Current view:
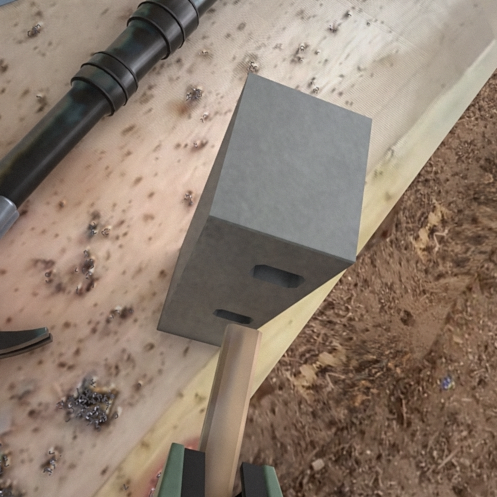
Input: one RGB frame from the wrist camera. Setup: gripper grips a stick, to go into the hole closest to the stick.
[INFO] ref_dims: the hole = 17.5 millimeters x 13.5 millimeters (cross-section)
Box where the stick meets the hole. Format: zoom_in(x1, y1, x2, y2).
zoom_in(140, 270, 320, 450)
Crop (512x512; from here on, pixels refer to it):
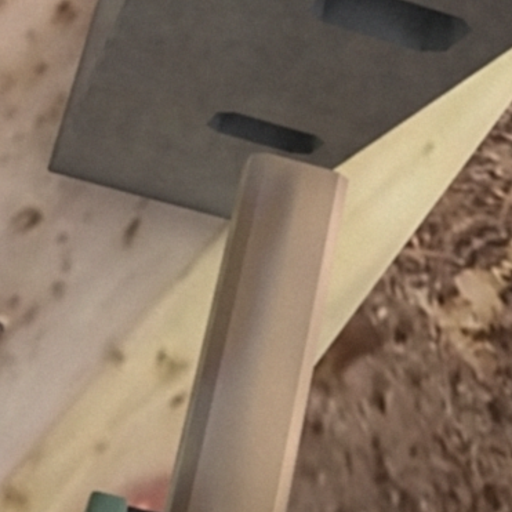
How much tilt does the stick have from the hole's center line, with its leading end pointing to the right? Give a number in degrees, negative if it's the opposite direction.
0
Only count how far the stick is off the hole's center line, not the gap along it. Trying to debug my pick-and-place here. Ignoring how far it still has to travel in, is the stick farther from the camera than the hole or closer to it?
Closer
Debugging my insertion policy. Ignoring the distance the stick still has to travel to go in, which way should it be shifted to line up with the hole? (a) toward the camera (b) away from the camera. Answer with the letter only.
b
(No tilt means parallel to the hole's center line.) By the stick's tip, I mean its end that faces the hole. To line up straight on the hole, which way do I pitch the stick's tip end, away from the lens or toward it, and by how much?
Toward the lens, 4°
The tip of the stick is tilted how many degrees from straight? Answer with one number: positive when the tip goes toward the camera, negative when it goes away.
-4°
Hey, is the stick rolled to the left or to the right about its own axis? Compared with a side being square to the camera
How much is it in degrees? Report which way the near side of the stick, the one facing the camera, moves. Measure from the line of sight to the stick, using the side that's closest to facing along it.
9° right
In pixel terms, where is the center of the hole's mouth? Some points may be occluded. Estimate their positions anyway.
[265, 133]
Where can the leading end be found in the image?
[295, 172]
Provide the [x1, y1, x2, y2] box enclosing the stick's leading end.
[240, 149, 352, 195]
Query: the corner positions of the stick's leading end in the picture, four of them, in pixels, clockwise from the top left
[254, 149], [352, 176], [334, 195], [240, 169]
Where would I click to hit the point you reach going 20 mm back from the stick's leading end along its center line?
[267, 305]
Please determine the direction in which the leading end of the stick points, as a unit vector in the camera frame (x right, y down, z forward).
[0.20, -0.86, 0.47]
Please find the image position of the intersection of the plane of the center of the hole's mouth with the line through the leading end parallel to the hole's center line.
[304, 132]
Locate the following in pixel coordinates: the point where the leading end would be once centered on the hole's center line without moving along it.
[255, 173]
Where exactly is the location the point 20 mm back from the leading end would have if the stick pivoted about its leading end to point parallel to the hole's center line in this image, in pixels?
[266, 306]
